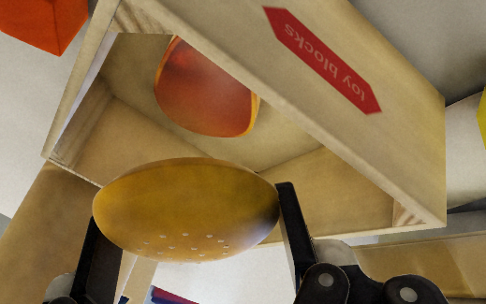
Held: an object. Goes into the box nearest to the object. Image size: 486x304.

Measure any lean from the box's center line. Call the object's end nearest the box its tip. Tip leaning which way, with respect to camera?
Away from the camera.

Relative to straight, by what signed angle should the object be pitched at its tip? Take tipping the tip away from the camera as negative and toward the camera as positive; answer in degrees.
+7.6°

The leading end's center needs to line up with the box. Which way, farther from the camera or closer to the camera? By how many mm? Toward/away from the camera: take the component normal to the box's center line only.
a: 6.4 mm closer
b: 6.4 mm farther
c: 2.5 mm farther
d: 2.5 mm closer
b

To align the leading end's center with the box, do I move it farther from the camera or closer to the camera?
Farther

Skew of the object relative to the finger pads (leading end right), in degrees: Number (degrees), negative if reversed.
0.3

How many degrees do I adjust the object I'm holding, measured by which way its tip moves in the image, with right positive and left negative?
19.9°

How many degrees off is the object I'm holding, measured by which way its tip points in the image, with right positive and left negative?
-19.9°

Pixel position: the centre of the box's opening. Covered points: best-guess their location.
(198, 183)

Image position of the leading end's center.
(186, 203)

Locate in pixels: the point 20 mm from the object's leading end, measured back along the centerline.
(189, 249)

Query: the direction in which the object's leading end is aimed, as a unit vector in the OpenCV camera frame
[-0.05, -0.85, 0.52]

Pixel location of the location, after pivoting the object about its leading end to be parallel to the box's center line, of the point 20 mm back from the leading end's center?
(170, 248)

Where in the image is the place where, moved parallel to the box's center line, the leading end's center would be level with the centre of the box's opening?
(196, 176)
